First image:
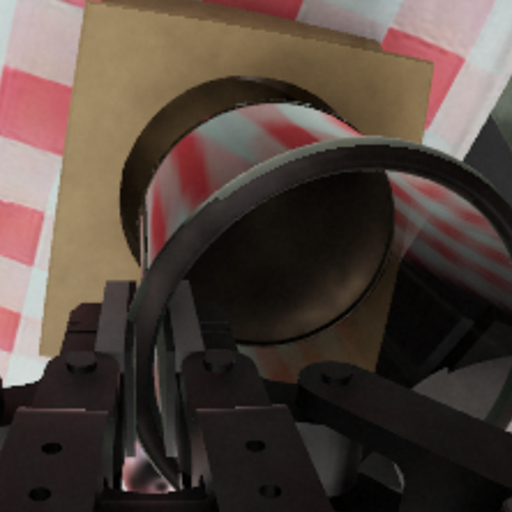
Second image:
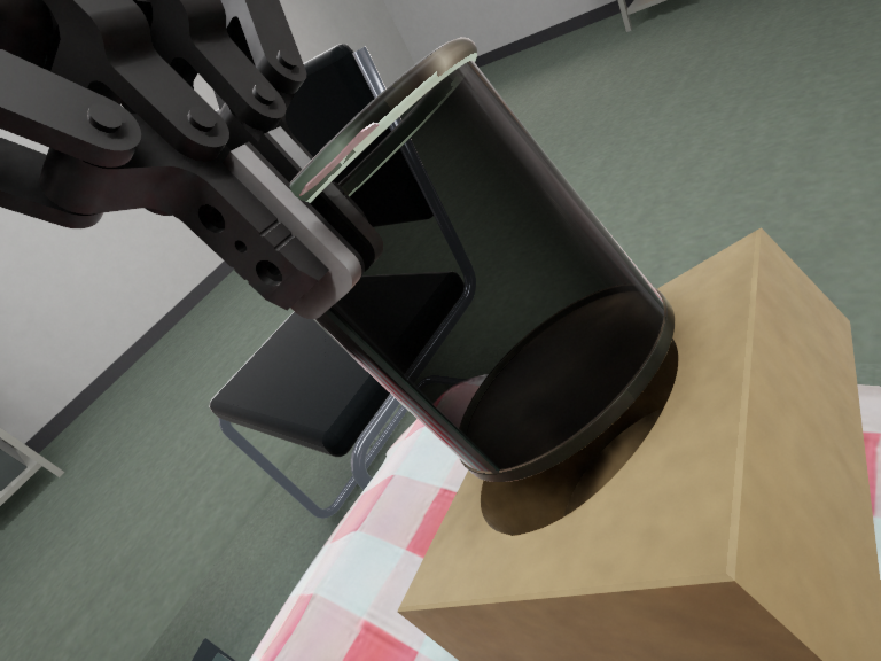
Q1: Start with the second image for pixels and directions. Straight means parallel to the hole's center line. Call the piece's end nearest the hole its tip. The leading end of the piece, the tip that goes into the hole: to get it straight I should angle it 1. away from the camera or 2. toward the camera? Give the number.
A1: 2
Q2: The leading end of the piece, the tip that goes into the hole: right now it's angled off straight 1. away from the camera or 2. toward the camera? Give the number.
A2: 1
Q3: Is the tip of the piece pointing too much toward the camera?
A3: No
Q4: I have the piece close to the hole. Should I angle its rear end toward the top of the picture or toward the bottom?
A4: Bottom
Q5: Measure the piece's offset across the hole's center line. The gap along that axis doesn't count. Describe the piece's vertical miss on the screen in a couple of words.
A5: Too far up
